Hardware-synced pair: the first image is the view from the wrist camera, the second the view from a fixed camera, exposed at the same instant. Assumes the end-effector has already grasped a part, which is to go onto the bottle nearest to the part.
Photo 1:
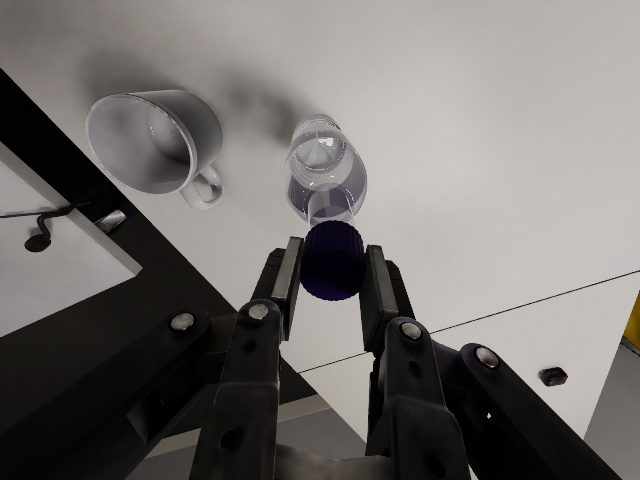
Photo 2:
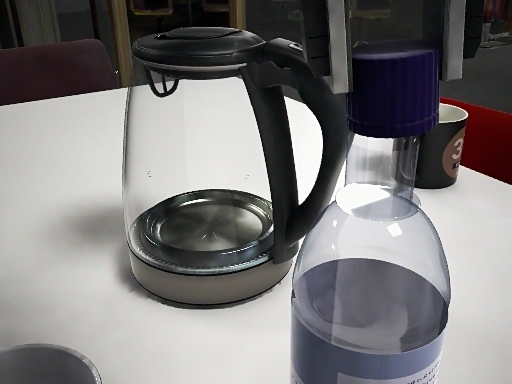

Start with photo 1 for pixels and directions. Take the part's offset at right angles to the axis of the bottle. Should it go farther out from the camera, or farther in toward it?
Farther in toward the camera, 6.0 mm.

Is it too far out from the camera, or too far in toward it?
Too far out from the camera, 6.0 mm.

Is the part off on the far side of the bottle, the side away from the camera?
Yes

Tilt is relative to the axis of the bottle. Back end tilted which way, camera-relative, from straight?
Toward the camera.

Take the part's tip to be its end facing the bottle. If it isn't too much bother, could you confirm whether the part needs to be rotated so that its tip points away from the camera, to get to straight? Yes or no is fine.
No

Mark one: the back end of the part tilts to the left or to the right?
left

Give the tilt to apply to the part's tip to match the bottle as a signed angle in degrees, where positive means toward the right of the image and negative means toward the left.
-6.1°
